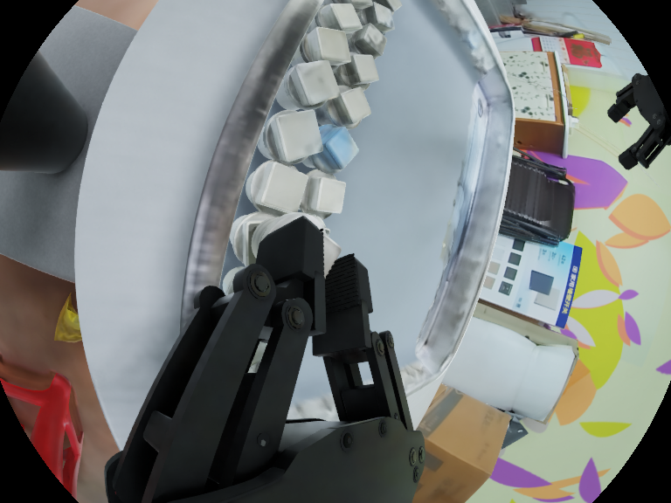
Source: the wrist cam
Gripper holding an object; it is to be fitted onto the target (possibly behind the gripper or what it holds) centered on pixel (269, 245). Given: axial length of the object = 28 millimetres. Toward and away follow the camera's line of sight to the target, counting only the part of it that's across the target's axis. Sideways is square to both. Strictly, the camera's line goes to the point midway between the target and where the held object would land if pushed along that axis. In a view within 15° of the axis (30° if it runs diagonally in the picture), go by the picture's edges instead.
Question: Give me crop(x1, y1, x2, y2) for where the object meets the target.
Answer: crop(200, 190, 330, 320)
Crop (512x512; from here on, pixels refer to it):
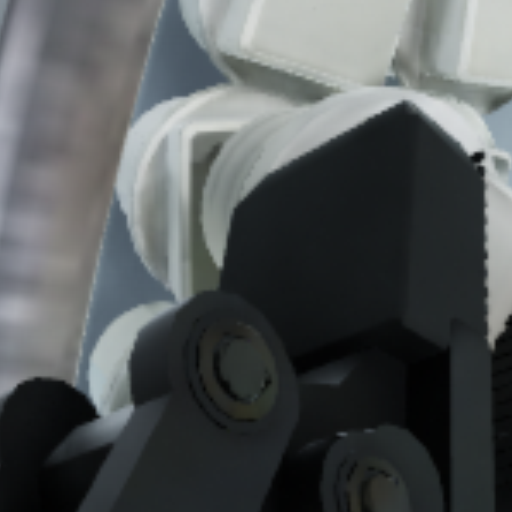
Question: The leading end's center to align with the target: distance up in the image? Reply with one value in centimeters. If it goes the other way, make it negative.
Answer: -0.20
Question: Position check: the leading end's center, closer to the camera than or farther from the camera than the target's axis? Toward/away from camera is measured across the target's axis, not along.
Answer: Closer
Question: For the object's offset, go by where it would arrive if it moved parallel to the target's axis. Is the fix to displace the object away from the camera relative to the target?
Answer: Yes
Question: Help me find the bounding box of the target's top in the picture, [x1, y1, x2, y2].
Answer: [183, 115, 361, 325]
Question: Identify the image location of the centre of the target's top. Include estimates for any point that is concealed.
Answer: (274, 217)
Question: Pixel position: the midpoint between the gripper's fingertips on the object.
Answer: (463, 208)
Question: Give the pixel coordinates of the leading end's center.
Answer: (285, 201)
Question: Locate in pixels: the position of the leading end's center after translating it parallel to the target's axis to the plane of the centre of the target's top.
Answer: (264, 191)
